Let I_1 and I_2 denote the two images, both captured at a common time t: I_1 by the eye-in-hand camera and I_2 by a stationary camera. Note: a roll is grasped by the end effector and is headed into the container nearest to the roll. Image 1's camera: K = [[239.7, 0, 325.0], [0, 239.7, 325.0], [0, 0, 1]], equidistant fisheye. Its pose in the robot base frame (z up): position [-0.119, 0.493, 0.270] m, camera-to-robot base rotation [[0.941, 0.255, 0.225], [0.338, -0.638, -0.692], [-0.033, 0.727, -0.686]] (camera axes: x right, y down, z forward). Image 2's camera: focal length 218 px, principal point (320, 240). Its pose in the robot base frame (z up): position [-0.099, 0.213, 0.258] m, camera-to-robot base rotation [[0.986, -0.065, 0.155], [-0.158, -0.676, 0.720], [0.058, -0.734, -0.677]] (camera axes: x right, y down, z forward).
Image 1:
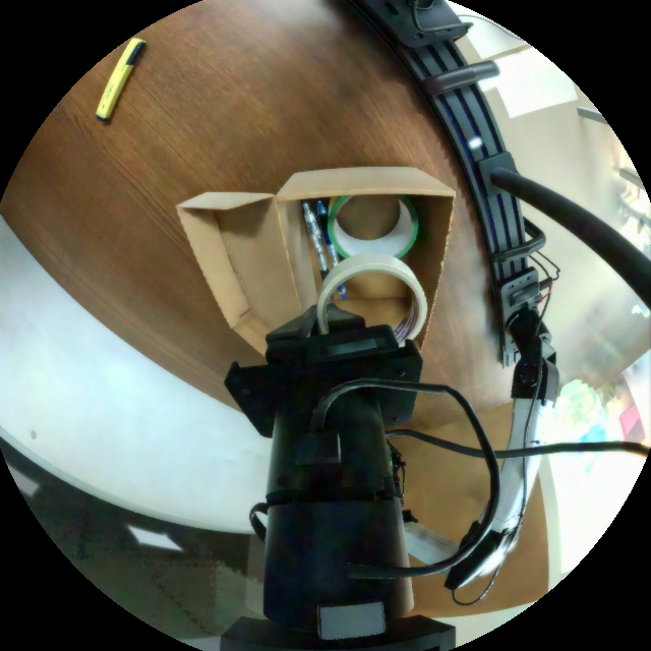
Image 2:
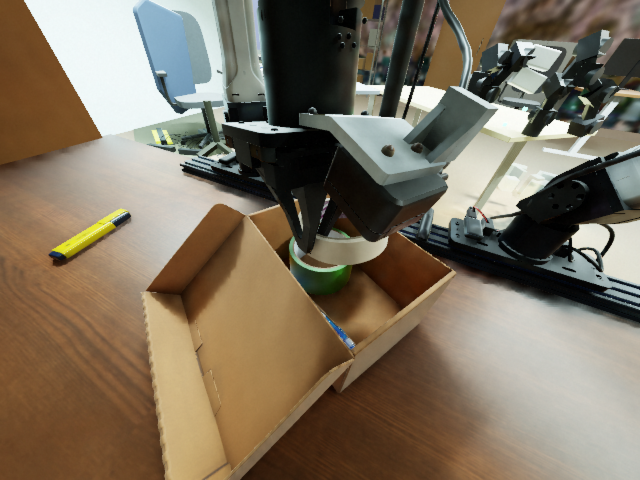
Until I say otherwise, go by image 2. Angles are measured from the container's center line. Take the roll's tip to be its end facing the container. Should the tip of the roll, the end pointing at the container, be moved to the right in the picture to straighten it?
No
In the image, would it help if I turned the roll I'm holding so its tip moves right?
No
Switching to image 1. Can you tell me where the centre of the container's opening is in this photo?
(368, 292)
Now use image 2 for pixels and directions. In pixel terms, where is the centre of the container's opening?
(340, 241)
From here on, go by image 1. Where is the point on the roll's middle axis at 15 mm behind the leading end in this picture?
(371, 309)
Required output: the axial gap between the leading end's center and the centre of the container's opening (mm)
8.9
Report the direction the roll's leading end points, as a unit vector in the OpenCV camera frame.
[0.07, -0.60, 0.80]
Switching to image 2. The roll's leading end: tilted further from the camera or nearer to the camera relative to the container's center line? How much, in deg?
6° nearer
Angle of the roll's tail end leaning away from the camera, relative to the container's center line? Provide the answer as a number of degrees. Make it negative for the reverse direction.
6
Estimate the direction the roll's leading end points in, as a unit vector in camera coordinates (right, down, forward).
[0.06, 0.82, 0.58]
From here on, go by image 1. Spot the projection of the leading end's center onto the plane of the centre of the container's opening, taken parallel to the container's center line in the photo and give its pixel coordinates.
(369, 294)
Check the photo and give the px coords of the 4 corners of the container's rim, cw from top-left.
(276, 202), (452, 195), (420, 349), (313, 355)
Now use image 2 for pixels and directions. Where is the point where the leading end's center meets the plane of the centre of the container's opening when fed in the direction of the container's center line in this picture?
(341, 242)
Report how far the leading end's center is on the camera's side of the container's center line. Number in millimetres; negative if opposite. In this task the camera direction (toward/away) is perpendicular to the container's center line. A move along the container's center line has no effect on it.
1.0
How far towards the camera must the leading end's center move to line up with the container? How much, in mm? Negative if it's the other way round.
-1.0
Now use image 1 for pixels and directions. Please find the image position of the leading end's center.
(370, 300)
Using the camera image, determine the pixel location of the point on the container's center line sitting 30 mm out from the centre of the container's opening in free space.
(372, 315)
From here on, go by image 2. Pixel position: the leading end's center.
(342, 236)
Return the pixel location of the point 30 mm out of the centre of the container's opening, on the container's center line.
(343, 219)
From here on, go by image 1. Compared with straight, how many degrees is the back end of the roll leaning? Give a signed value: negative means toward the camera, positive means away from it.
-10°
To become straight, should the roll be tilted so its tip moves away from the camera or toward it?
It should be tilted so its tip moves toward the camera.
